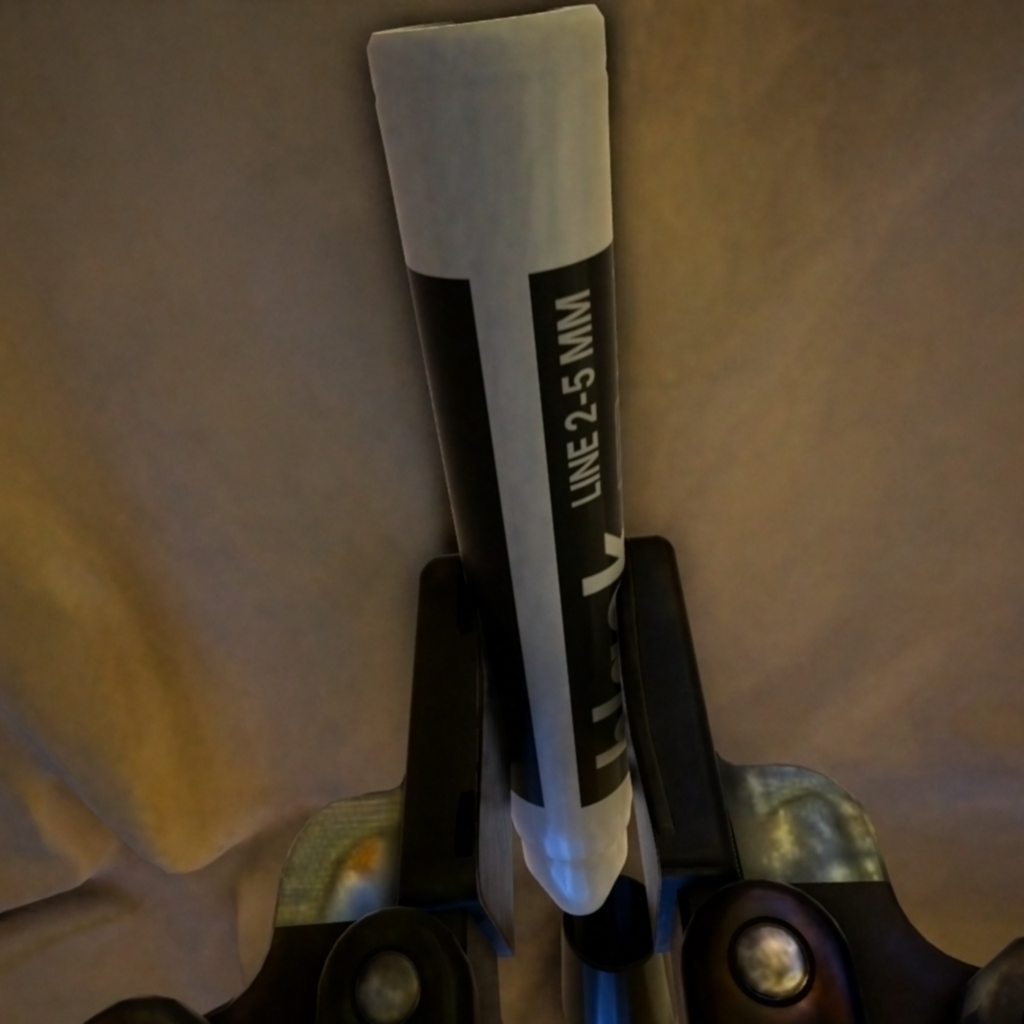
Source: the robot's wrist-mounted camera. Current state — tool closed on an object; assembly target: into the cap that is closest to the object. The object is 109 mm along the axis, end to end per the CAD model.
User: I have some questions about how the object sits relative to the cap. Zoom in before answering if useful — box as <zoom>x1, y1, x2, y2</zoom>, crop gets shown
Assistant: <zoom>310, 504, 830, 1024</zoom>
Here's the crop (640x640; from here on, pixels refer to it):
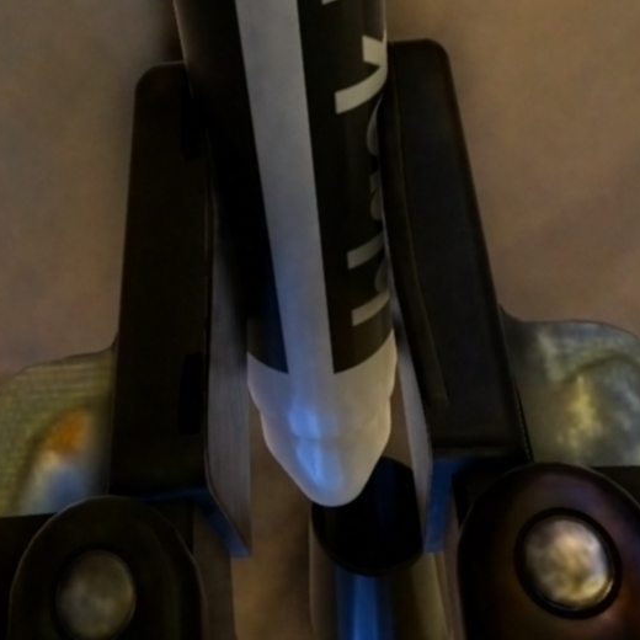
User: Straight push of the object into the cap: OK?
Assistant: No. Shift the object 4.5 mm right and 1.9 mm farther from the camera. Then slide it straight in.
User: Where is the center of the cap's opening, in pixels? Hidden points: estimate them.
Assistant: [372, 510]
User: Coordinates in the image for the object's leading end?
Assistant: [332, 473]
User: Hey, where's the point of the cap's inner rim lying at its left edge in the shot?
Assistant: [314, 514]
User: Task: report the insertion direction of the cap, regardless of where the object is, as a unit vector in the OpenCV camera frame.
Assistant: [0.11, 0.85, 0.52]
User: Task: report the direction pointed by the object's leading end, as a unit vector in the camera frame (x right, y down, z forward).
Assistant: [0.11, 0.84, 0.53]
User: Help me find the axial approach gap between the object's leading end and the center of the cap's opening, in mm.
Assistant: 11.0 mm
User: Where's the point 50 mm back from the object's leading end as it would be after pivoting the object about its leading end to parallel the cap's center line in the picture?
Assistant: [293, 144]
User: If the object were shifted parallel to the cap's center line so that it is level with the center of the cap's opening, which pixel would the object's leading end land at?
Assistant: [338, 527]
